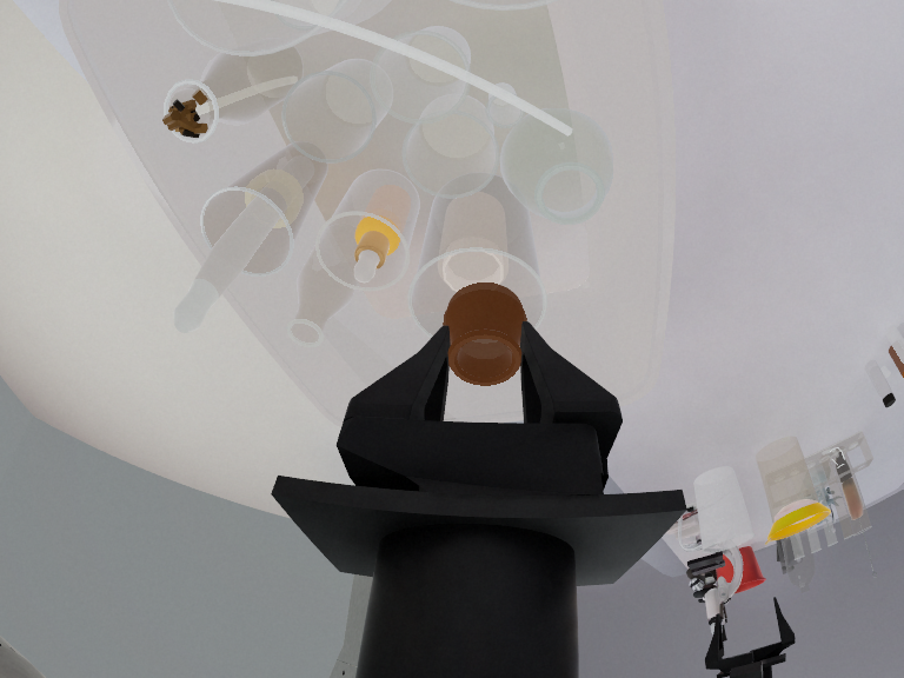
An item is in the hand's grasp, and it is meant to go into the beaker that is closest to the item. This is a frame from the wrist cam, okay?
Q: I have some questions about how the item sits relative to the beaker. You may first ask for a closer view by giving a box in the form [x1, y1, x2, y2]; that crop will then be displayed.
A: [350, 180, 660, 490]
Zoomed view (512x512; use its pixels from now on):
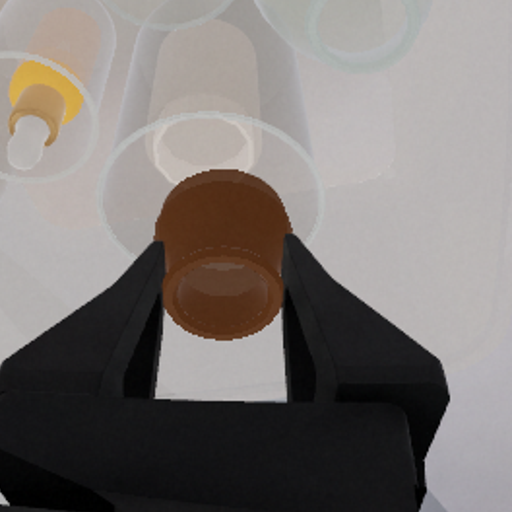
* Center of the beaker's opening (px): [210, 210]
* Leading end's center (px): [223, 222]
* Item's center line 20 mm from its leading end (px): [223, 265]
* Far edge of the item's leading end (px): [221, 270]
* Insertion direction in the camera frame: [0.07, -0.73, 0.68]
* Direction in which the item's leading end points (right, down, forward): [0.07, -0.66, 0.75]
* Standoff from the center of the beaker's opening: 5.6 mm
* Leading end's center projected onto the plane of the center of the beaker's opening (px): [223, 209]
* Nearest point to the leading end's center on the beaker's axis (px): [209, 222]

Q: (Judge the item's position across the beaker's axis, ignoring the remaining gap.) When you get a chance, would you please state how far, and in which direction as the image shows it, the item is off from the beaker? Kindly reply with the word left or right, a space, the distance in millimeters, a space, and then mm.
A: right 4.1 mm

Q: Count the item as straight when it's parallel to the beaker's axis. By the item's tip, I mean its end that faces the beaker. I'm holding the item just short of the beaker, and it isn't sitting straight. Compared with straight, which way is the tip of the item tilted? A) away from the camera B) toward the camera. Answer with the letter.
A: A

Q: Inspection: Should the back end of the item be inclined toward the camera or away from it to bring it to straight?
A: The back end should be inclined 5.7° away from the camera.

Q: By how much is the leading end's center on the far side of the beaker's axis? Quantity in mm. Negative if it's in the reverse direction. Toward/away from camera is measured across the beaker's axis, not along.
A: -0.2
